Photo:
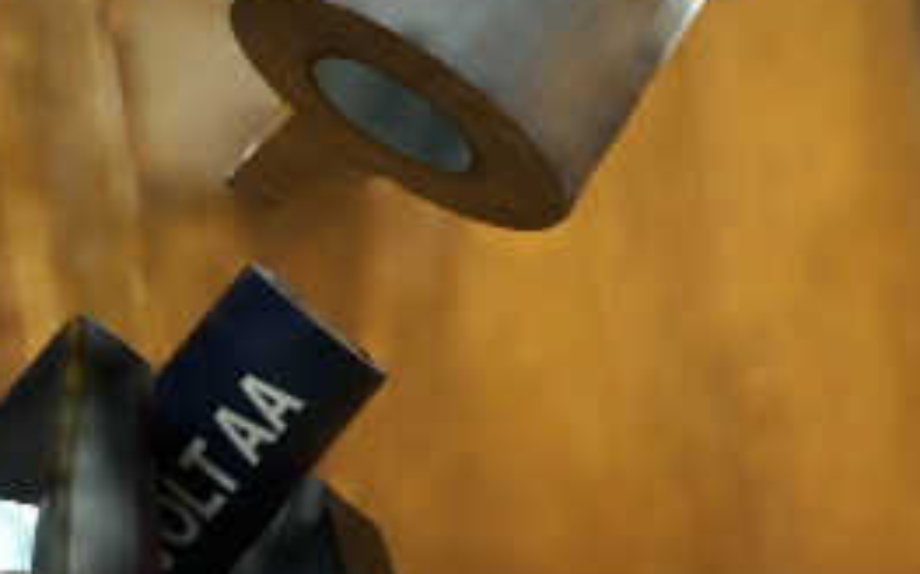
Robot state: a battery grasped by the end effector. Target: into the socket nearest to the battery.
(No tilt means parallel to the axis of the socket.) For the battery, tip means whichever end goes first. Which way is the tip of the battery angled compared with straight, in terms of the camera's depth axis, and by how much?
Toward the camera, 15.0°

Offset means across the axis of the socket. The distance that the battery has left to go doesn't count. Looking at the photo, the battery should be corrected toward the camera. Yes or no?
No

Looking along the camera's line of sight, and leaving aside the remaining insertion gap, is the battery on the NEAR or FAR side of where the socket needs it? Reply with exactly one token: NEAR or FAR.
NEAR

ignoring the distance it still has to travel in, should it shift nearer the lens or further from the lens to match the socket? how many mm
further from the lens, 5 mm

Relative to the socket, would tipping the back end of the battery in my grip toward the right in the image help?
Yes

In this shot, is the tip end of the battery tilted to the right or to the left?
It's tilted to the right.

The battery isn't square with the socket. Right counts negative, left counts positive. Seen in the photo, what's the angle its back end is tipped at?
5.6°

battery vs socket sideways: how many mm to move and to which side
4 mm, left

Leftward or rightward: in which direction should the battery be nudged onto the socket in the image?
Leftward
